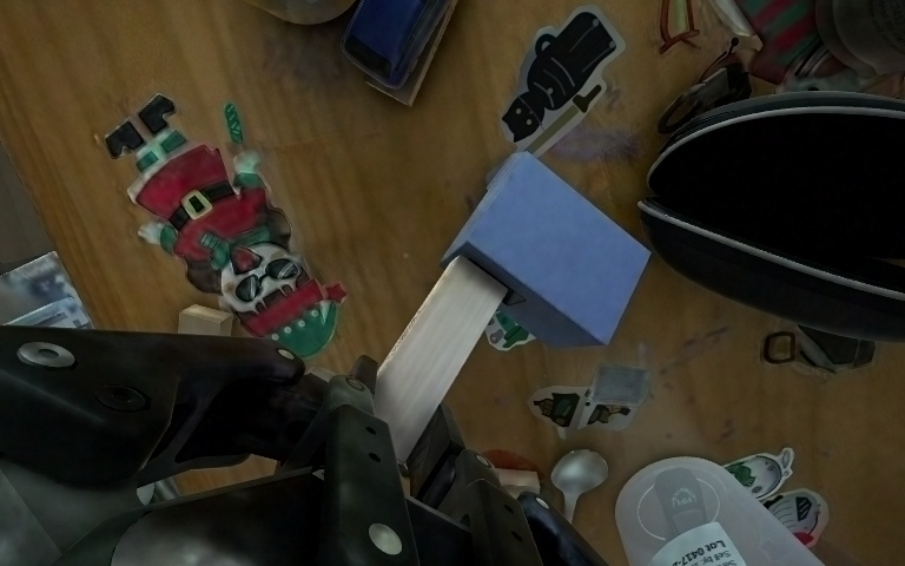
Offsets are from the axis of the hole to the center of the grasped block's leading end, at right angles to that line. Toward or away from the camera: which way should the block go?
Away from the camera

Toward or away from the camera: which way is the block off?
Toward the camera

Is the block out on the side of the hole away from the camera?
No

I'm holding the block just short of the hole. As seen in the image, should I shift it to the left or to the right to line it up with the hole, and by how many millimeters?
To the right, 5.8 mm
